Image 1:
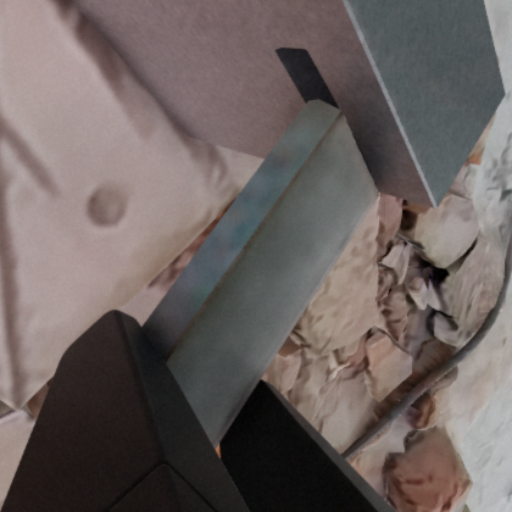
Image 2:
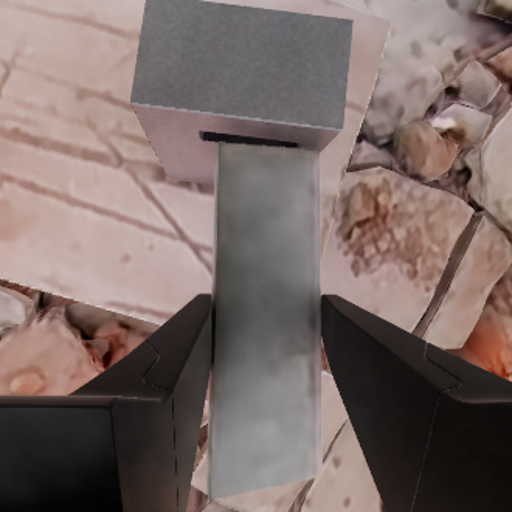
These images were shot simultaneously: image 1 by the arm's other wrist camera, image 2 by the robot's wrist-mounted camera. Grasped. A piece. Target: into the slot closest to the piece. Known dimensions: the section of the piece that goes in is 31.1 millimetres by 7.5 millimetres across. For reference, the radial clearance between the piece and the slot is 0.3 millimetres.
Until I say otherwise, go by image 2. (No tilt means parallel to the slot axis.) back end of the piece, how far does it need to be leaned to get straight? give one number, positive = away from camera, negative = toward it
-6°

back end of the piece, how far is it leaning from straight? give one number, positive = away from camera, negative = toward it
+6°

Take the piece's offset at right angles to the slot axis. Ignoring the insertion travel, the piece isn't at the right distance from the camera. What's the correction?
Move it farther from the camera.

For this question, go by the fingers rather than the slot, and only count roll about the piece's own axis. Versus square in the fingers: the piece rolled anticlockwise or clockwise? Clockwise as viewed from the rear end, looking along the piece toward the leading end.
clockwise

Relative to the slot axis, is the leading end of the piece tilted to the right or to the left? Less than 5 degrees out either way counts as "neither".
left

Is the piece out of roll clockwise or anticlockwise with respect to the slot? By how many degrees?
14 degrees clockwise

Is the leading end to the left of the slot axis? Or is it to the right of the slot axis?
right

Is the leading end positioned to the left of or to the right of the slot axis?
right
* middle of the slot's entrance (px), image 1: (327,115)
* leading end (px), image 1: (349,149)
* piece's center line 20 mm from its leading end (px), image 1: (287,240)
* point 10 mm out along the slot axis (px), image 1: (297,156)
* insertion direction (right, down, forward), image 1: [0.54, -0.77, 0.34]
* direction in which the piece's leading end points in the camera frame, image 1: [0.55, -0.81, 0.20]
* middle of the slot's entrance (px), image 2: (250,141)
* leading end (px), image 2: (267,147)
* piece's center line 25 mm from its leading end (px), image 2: (266,232)
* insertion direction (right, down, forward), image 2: [0.12, -0.99, 0.10]
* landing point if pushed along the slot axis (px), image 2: (268,138)
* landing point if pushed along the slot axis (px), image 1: (357,137)

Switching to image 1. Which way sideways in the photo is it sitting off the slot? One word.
right

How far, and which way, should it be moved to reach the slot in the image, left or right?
6.8 mm left
